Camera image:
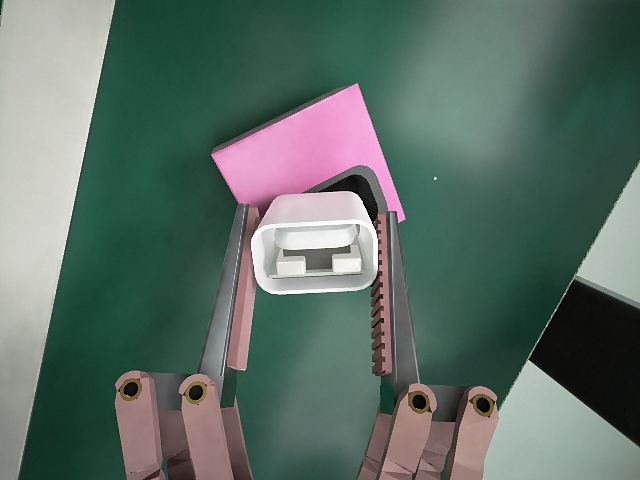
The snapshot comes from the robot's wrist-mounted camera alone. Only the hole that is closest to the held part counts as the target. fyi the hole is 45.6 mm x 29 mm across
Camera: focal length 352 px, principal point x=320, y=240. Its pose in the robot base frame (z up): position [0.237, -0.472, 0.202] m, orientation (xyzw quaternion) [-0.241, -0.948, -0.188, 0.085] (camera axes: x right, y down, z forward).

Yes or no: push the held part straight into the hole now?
No. Tilt the held part's rear end 15° right and 2° toward the top of the picture, pivoting on its leading end. Turn it 21° counterclockwise, as seen from its rear end. Move the held part 10.6 mm right and 0.8 mm toward the bottom of the picture. Then guide it straight in.
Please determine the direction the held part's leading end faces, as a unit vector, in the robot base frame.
[-0.25, 0.08, -0.96]
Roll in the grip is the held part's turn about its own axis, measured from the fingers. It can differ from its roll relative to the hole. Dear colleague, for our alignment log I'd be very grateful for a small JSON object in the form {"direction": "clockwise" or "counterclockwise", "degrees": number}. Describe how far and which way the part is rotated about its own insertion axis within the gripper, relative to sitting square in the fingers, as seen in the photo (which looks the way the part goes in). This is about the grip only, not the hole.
{"direction": "counterclockwise", "degrees": 6}
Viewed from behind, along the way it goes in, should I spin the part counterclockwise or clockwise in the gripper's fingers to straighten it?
clockwise
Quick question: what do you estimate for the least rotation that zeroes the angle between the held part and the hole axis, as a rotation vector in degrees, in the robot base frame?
[-5, -15, 0]
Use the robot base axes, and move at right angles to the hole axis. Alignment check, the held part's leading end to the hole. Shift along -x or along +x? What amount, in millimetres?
-x, 9.2 mm
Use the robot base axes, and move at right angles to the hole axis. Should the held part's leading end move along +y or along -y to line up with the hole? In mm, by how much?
+y, 5.3 mm
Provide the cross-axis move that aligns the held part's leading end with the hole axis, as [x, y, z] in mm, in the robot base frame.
[-9.2, 5.3, 0.0]
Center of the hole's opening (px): x=333, y=215
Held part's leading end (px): x=317, y=219
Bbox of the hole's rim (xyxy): [287, 174, 377, 254]
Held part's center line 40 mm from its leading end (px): x=315, y=252
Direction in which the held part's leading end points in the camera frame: [0.01, -0.36, 0.93]
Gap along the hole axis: 7.9 mm
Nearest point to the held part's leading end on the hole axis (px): x=338, y=219
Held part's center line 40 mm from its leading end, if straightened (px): x=343, y=247
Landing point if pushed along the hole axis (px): x=313, y=215
